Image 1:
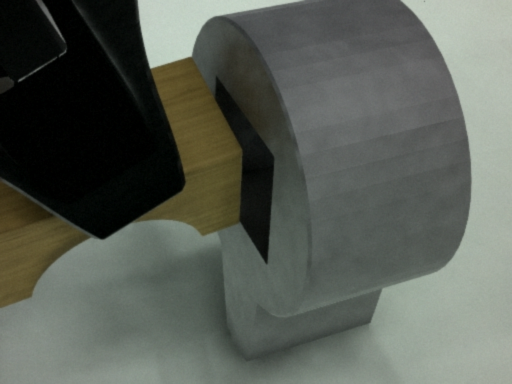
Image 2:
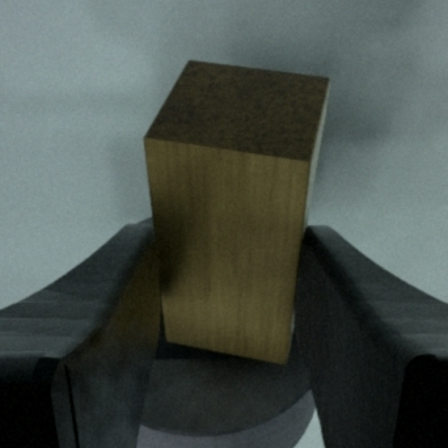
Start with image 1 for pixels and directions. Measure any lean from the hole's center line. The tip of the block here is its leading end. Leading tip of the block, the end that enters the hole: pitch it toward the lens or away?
Away

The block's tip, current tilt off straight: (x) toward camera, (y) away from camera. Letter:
x

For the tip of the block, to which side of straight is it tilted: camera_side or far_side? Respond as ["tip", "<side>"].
["tip", "camera_side"]

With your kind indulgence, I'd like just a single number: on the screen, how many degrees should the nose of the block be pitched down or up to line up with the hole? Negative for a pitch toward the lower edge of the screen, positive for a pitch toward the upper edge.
-5.2°

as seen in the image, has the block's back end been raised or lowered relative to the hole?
it's been lowered.

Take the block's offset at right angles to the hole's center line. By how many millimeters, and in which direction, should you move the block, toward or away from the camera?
5 mm toward the camera

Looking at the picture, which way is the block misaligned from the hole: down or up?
Up

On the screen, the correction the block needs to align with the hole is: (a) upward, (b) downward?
(b) downward

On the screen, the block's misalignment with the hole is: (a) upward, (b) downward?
(a) upward
